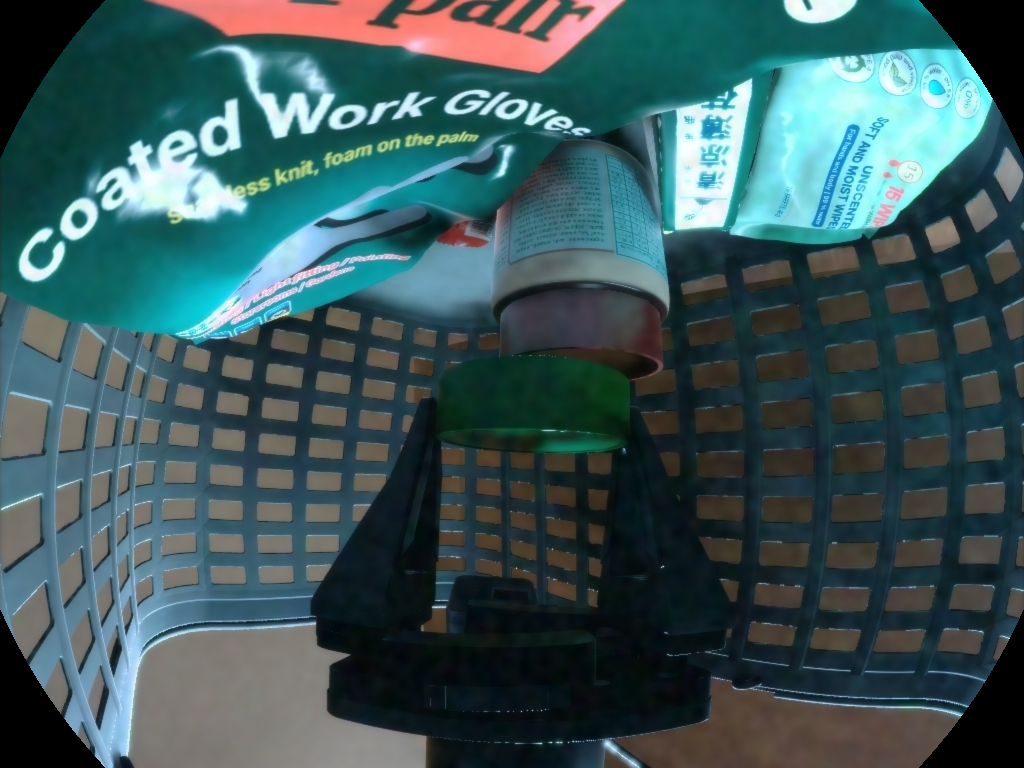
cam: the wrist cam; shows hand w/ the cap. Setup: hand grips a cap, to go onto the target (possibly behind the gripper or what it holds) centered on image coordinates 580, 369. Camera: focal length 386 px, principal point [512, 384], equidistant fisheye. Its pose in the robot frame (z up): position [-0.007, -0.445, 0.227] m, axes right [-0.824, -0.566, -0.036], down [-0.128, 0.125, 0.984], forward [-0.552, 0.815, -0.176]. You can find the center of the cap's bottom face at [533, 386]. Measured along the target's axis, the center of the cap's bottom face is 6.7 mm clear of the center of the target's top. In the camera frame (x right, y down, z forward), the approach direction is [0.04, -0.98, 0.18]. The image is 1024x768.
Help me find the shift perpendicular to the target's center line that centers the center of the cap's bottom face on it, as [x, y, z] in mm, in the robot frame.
[-13.2, -10.3, 0.0]

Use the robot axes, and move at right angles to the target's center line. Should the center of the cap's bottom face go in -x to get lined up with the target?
Yes

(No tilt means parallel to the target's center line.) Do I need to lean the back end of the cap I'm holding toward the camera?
No.

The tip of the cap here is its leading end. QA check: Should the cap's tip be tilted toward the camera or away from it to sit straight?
The tip should be tilted 5° toward the camera.

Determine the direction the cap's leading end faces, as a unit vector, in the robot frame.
[-0.06, 0.07, -1.00]

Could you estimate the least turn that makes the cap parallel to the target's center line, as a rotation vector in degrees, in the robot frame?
[-4, -3, 0]

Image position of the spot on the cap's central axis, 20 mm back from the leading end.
[532, 443]

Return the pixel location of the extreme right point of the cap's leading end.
[627, 387]

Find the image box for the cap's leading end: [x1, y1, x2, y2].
[439, 354, 629, 406]

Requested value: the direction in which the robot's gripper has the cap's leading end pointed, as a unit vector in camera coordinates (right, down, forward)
[0.04, -0.96, 0.27]

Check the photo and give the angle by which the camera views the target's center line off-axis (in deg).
78°

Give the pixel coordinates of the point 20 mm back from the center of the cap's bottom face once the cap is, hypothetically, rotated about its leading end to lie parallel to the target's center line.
[532, 443]

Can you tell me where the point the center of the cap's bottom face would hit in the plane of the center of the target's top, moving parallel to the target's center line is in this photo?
[534, 368]
